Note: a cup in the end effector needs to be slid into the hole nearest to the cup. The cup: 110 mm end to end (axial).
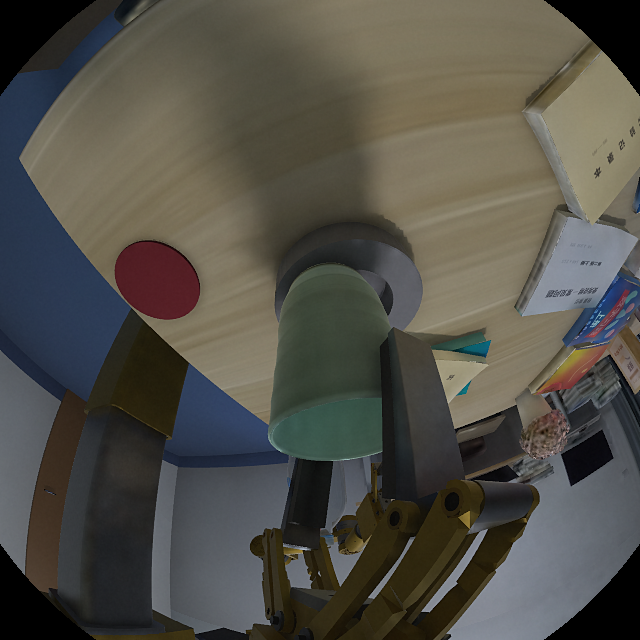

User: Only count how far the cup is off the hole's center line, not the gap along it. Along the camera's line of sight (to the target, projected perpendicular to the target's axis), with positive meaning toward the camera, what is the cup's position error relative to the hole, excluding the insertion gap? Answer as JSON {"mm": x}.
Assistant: {"mm": 20.5}
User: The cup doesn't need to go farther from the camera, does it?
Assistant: Yes, it does.
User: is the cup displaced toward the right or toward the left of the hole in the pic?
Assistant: toward the left
